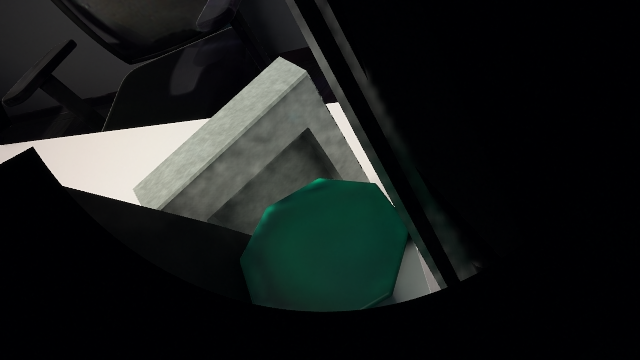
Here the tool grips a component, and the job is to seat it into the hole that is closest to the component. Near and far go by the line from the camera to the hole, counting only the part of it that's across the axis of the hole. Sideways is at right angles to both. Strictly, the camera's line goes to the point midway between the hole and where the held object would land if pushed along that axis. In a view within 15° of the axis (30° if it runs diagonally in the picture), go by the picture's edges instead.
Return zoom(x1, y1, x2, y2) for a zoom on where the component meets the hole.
zoom(160, 80, 440, 360)
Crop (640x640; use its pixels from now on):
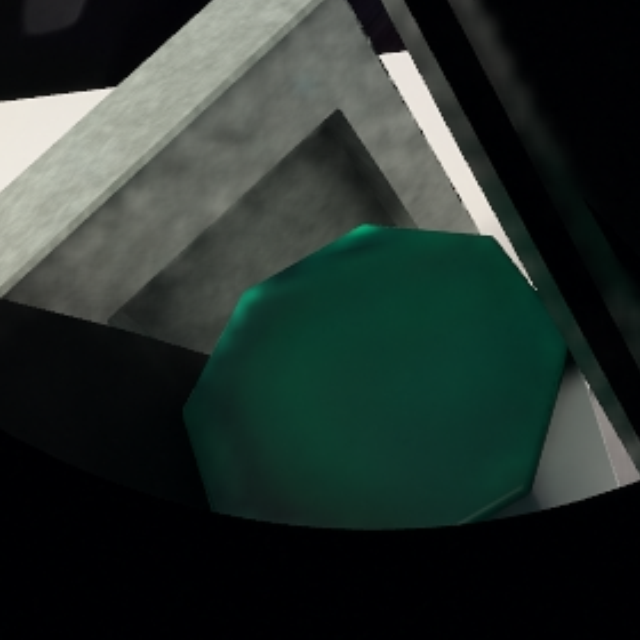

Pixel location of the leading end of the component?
(363, 345)

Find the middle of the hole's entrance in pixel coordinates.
(300, 293)

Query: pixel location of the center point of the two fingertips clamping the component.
(370, 324)

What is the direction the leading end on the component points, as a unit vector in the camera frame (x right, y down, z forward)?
[-0.37, -0.62, 0.69]

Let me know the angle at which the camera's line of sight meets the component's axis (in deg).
53°

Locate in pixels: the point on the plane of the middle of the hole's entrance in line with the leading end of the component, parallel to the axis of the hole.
(303, 287)

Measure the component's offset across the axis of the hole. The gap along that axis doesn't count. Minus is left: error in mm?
0.9 mm

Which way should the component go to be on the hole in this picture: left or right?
left

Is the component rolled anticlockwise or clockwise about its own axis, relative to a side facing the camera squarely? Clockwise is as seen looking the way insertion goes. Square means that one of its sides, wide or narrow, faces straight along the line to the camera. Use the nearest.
anticlockwise

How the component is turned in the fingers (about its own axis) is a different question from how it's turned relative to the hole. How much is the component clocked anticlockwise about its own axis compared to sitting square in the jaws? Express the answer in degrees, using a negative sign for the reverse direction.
-6

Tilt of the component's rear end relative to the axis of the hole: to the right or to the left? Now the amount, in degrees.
left, 14°

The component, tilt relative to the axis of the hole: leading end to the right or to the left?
right

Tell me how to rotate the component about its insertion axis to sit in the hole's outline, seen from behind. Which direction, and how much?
Counterclockwise, 5 degrees
